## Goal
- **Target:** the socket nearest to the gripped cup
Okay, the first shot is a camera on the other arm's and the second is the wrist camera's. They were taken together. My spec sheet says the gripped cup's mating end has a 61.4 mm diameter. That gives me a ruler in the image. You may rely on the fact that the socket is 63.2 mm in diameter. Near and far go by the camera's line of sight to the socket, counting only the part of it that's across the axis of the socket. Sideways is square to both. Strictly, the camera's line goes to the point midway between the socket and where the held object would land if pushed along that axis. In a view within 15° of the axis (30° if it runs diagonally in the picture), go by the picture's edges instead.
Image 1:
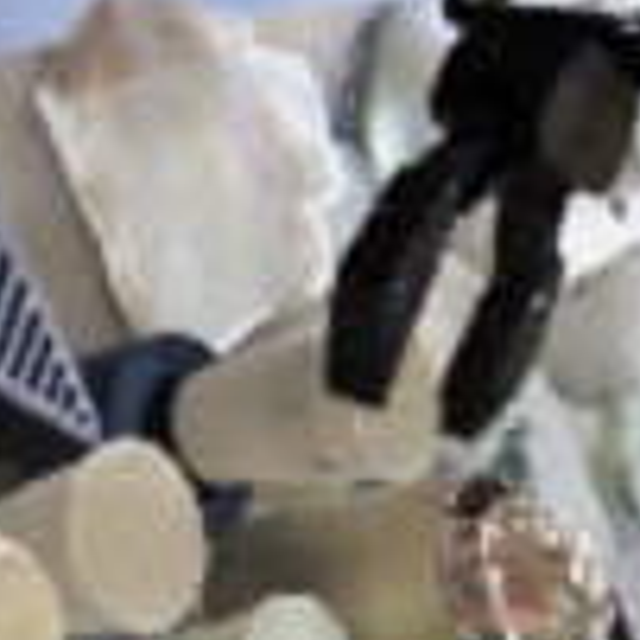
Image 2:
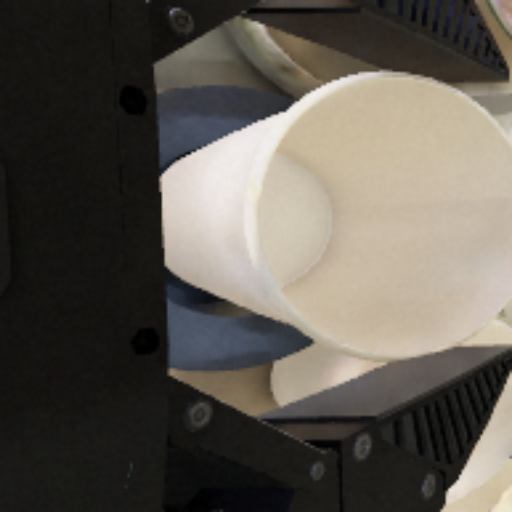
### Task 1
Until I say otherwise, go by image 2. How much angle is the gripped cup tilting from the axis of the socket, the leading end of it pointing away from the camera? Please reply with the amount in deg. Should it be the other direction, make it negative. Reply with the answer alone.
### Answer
1

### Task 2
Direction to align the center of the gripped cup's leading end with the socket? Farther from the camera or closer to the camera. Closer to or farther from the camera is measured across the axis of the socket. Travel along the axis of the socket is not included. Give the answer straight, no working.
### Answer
farther

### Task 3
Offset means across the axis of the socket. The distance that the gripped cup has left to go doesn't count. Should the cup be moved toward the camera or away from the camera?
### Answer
away from the camera

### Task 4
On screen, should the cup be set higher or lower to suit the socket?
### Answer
lower

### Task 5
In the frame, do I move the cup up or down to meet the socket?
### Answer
down

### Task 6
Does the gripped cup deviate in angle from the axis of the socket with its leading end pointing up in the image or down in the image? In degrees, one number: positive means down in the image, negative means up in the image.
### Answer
4

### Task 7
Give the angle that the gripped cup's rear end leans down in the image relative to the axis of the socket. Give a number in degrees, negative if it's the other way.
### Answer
-4
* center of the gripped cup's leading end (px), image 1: [207, 427]
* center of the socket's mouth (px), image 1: [187, 438]
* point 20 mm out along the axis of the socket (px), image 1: [220, 430]
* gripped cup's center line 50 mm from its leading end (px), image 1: [298, 408]
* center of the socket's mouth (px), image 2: [247, 230]
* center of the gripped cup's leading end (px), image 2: [244, 219]
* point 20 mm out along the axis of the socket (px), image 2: [275, 234]
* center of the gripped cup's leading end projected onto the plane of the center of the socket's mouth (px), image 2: [233, 218]
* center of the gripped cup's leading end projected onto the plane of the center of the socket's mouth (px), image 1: [193, 430]
